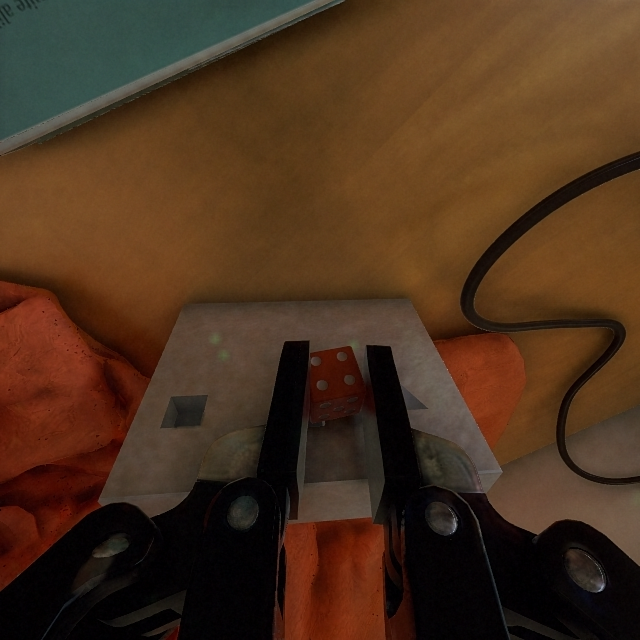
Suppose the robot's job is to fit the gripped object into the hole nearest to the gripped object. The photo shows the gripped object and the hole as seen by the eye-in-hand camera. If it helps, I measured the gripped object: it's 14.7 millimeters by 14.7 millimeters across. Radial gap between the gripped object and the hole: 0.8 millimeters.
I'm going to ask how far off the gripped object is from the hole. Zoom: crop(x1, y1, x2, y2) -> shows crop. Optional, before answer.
crop(210, 290, 430, 510)
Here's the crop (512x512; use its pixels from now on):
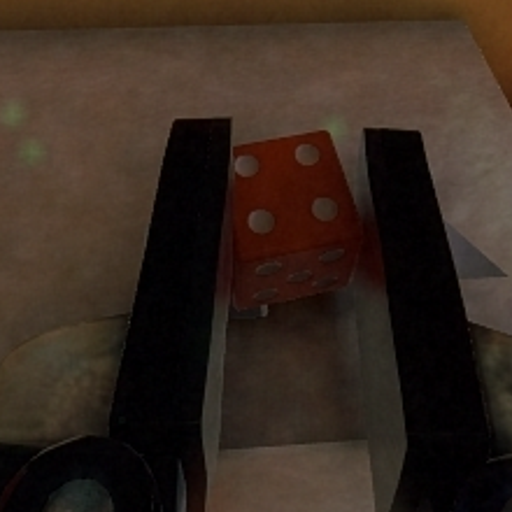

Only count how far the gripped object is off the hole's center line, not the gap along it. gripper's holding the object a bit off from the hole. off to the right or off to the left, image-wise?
to the right

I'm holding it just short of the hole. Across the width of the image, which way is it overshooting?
To the right.

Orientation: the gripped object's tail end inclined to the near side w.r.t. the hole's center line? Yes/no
Yes

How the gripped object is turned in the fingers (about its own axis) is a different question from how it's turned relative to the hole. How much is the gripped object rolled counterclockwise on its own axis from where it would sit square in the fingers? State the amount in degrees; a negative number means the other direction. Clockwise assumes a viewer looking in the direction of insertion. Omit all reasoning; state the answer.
15

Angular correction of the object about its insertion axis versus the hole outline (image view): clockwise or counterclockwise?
clockwise

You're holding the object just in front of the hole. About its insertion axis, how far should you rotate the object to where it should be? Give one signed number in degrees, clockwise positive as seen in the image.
+9°

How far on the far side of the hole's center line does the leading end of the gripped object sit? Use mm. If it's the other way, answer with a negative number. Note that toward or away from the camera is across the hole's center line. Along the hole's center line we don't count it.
-1.4

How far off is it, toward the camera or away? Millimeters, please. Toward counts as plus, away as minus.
+1.4 mm

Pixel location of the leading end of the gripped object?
[279, 246]

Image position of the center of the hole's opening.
[203, 267]

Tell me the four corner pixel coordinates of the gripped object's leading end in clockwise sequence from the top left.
[212, 207], [317, 187], [350, 288], [235, 313]

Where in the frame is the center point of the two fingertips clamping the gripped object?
[295, 180]

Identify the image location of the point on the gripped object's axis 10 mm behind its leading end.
[283, 209]

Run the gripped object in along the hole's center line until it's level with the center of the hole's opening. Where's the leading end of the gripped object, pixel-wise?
[276, 277]
